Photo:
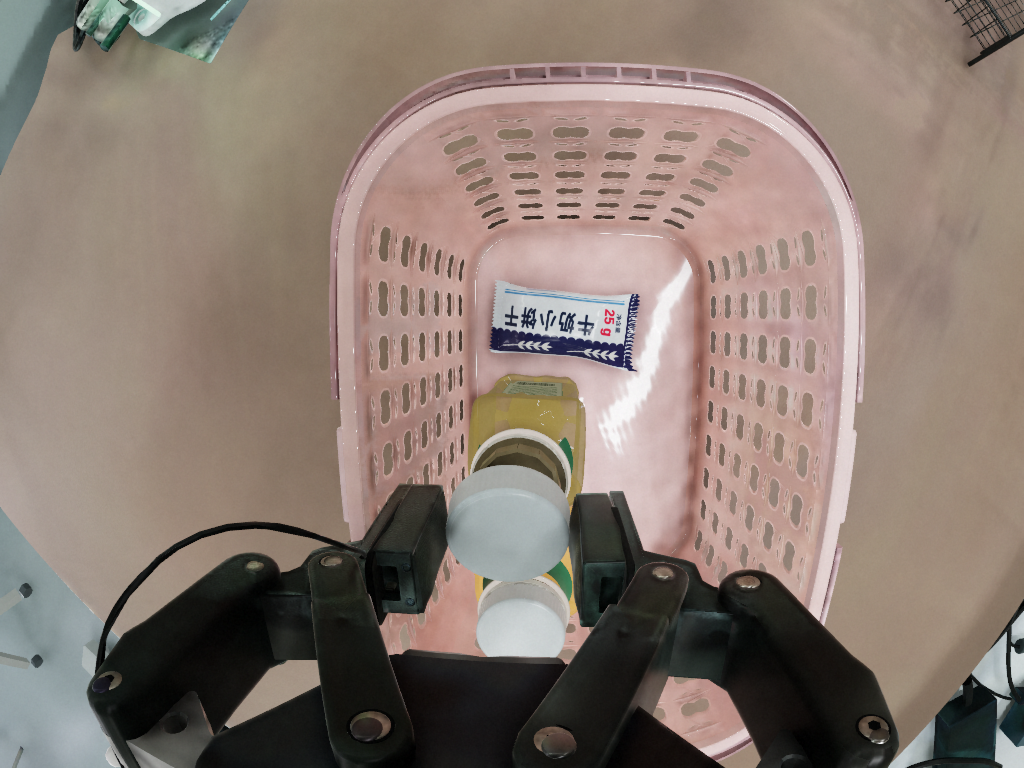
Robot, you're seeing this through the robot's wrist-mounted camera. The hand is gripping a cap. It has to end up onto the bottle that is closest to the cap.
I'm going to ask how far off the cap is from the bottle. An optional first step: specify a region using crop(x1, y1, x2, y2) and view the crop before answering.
crop(410, 420, 610, 620)
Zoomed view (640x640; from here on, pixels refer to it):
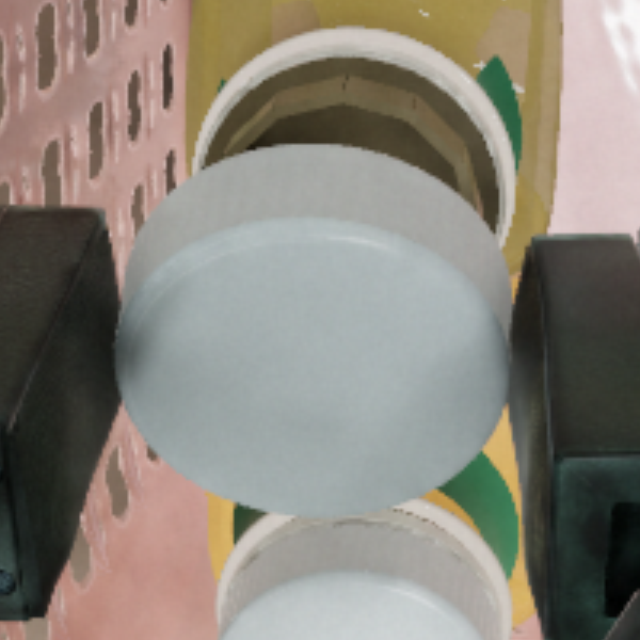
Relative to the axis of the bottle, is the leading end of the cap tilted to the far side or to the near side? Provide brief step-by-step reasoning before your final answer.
If it were straight, the cap would be seen about 22° from end-on
It's seen about 39° from end-on
Its rear end leans 39 - 22 = 17° to the far side, so its leading end points to the near side
So: near side
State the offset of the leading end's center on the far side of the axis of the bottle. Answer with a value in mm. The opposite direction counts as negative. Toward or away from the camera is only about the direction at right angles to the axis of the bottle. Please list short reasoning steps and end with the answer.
Leading end at [317, 302], bottle at [342, 225]
Gap along the axis ≈ 34.4 mm
Pushed straight on, it lands at [346, 199]
Its miss has a component of 26.4 px to the near side
Scale that way ≈ 7.86 px/mm
Offset = 26.4 / 7.86 = 3.4 mm
So: -3.4
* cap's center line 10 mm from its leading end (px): [312, 366]
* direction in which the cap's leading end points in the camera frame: [0.05, -0.42, 0.91]
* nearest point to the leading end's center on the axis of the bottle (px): [313, 332]
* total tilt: 18°
